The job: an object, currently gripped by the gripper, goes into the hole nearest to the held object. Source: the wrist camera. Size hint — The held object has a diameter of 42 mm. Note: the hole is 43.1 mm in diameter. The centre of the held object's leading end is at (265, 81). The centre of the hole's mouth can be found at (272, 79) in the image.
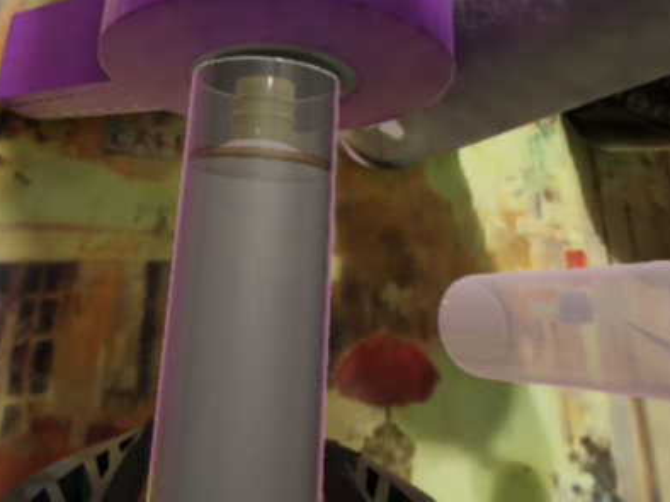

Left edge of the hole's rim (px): (200, 75)
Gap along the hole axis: 3 mm
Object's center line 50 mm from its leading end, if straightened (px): (253, 258)
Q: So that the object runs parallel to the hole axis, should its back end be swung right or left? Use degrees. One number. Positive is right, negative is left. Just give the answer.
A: 0
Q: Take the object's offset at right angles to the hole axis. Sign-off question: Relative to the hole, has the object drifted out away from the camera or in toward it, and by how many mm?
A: In toward the camera, 5 mm
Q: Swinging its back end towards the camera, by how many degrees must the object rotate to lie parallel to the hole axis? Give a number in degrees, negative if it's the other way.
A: 5
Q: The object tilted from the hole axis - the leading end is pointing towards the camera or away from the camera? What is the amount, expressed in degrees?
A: Towards, 5°
